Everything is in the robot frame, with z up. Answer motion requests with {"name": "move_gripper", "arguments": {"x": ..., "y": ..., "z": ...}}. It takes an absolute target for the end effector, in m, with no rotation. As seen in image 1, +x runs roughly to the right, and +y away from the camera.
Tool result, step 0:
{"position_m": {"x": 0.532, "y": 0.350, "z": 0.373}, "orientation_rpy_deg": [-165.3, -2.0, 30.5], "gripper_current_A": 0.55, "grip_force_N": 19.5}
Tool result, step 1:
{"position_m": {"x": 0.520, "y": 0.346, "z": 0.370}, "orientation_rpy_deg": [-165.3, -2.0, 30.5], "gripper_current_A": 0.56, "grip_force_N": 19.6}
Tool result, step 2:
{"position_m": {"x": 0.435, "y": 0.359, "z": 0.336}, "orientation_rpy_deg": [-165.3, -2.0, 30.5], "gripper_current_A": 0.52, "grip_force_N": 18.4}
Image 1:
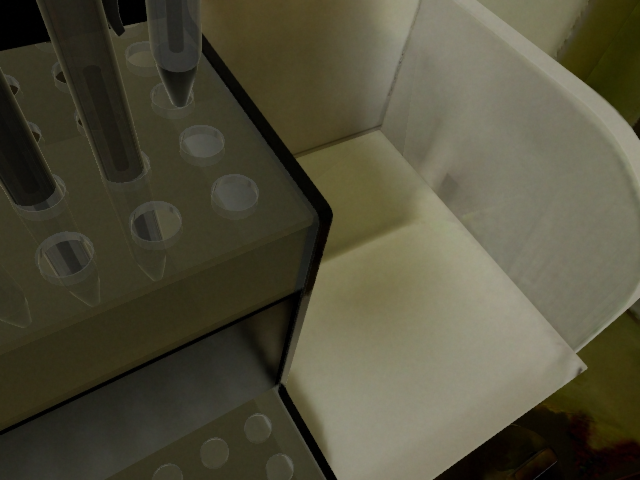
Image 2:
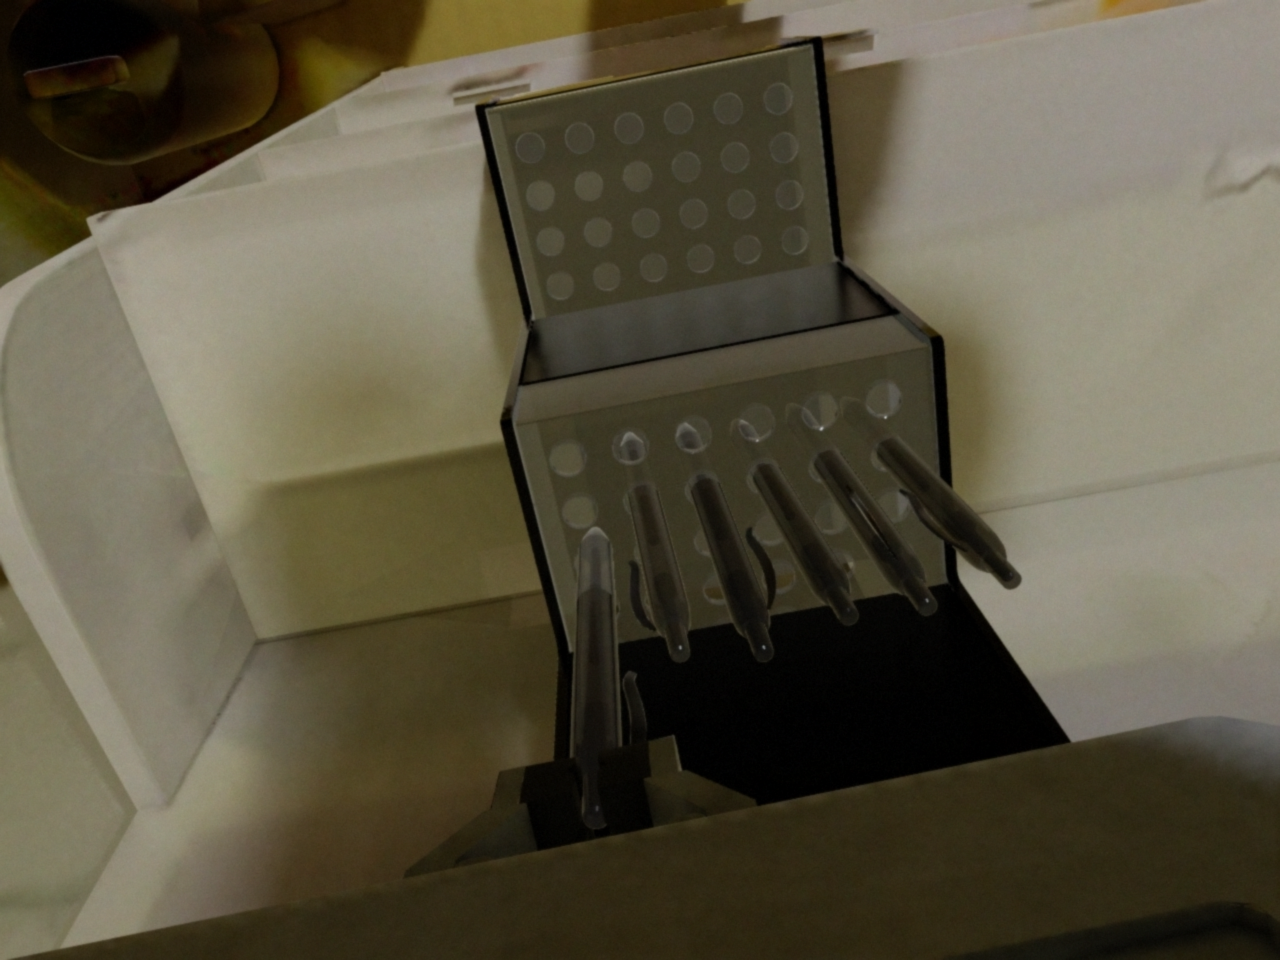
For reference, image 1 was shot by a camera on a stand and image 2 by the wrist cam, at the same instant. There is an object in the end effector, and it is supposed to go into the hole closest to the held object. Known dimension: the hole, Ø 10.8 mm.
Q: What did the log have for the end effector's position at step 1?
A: {"x": 0.520, "y": 0.346, "z": 0.370}
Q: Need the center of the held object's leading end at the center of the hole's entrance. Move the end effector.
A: {"name": "move_gripper", "arguments": {"x": 0.440, "y": 0.361, "z": 0.322}}
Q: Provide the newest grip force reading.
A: 18.4 N
